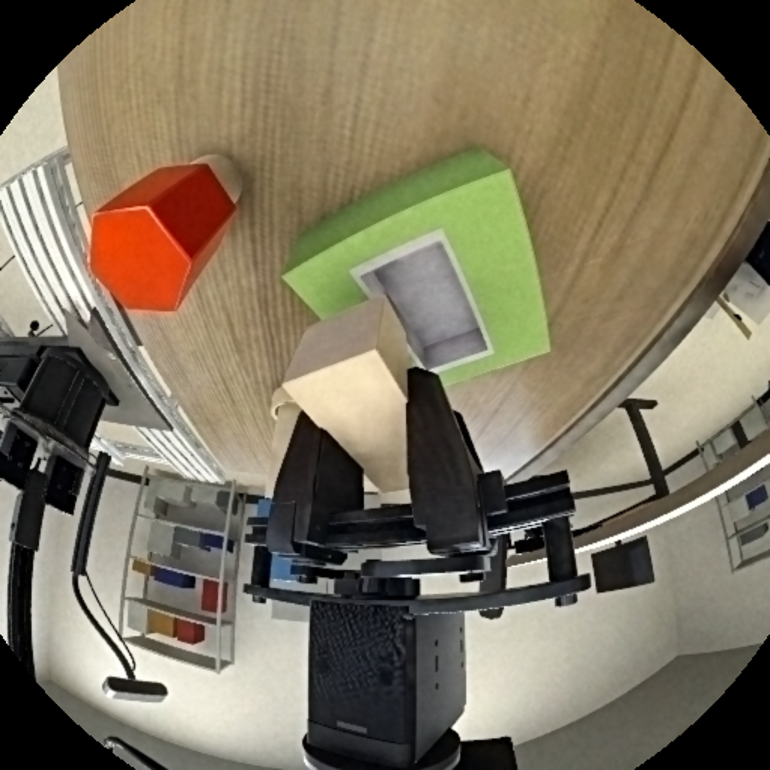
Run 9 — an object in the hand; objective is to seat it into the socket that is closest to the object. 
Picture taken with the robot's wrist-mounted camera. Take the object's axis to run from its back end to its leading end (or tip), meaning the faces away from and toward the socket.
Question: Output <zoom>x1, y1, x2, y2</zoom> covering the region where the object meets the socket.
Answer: <zoom>120, 140, 490, 510</zoom>
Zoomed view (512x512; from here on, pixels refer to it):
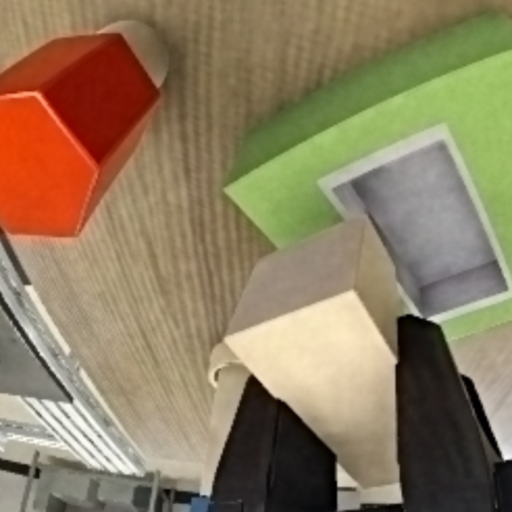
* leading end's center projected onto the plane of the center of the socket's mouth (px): (366, 243)
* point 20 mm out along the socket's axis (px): (441, 289)

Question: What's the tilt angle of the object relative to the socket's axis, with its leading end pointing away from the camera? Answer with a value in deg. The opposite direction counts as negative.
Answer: 12

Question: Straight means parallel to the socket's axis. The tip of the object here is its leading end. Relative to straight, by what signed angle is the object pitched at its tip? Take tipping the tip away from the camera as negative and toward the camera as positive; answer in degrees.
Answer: -12°
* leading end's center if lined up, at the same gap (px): (448, 330)
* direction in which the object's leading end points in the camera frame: [0.08, -0.67, 0.73]
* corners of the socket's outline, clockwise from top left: (330, 189), (443, 138), (509, 290), (424, 319)

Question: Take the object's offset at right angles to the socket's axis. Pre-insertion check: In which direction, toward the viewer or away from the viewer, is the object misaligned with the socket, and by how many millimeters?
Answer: Toward the viewer, 3.6 mm

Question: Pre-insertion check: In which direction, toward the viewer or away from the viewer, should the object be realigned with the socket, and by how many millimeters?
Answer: Away from the viewer, 3.6 mm
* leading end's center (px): (368, 330)

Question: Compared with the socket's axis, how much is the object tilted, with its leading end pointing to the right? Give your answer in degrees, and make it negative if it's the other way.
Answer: 4
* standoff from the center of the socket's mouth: 35.2 mm
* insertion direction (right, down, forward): [-0.02, -0.80, 0.59]

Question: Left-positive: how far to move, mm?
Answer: -21.3 mm

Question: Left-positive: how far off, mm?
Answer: 21.3 mm

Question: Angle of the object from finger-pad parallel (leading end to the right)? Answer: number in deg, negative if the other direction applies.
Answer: -1

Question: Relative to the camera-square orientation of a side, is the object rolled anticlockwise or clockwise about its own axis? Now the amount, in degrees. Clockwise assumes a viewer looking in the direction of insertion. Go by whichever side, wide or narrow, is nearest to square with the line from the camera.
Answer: anticlockwise, 31 deg
